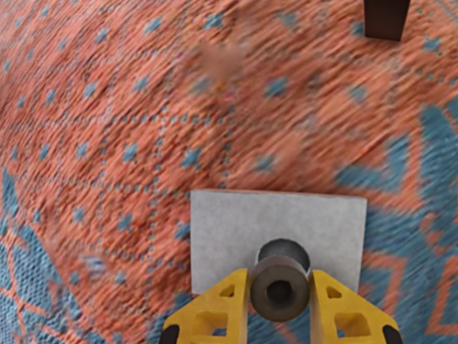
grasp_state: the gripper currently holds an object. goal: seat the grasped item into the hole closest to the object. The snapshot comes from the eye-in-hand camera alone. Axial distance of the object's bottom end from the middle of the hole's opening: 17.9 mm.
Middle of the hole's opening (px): (282, 265)
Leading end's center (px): (277, 284)
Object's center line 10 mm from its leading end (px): (279, 292)
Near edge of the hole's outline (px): (290, 239)
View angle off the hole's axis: 17°
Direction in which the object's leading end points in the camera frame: [-0.06, -0.11, 0.99]
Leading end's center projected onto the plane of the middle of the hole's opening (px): (281, 271)
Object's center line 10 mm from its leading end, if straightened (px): (274, 293)
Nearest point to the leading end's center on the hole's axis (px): (278, 278)
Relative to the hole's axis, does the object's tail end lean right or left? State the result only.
Right
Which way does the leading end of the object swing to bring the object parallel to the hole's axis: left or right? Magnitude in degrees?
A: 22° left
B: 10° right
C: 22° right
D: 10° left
B
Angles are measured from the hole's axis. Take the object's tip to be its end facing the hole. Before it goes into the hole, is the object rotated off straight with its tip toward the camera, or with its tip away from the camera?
It's rotated with its tip away from the camera.
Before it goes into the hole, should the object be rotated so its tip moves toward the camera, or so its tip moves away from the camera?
It should be rotated so its tip moves toward the camera.
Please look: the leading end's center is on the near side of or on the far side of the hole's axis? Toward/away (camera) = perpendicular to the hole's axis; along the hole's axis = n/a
Far side
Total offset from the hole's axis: 3.0 mm
